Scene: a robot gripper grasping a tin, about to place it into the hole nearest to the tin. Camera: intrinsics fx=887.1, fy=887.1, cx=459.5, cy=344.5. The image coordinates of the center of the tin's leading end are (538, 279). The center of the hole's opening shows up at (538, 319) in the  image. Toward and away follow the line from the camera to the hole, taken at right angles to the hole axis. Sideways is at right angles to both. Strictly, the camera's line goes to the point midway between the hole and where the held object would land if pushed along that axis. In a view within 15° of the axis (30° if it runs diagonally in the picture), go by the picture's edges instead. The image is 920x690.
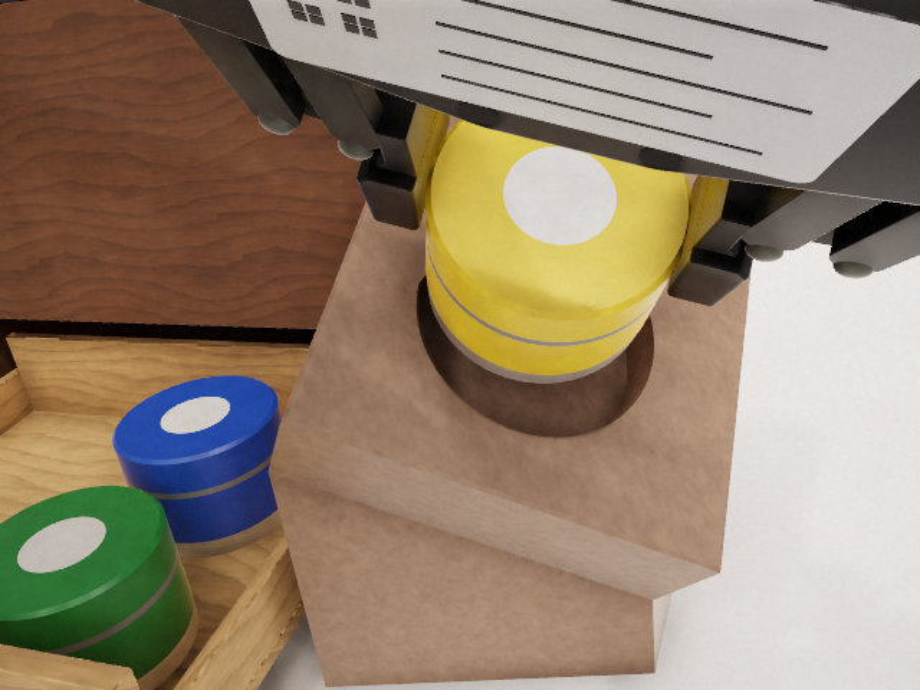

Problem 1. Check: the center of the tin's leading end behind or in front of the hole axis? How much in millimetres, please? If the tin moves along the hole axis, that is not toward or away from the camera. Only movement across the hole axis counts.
1.8 mm behind
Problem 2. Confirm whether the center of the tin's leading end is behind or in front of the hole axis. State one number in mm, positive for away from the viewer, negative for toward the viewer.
+1.8
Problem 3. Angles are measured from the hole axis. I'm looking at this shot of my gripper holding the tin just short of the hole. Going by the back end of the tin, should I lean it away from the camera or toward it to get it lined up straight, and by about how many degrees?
Away from the camera, 11°
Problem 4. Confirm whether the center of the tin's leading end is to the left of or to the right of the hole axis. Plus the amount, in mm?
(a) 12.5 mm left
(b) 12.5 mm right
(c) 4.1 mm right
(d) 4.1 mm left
d
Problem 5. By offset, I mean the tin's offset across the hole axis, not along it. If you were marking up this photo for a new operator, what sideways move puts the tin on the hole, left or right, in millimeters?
Right, 4.1 mm
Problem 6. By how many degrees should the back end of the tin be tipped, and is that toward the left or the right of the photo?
9°, toward the right.
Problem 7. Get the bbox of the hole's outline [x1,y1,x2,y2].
[416, 214, 653, 437]
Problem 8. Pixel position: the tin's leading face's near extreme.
(479, 366)
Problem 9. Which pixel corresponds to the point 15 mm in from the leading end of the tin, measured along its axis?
(549, 236)
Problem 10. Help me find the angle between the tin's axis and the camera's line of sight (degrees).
27
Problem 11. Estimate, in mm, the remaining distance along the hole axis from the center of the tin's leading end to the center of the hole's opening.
6.9 mm
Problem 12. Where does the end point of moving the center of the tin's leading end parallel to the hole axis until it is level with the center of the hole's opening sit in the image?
(524, 298)
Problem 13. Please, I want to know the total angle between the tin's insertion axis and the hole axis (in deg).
14
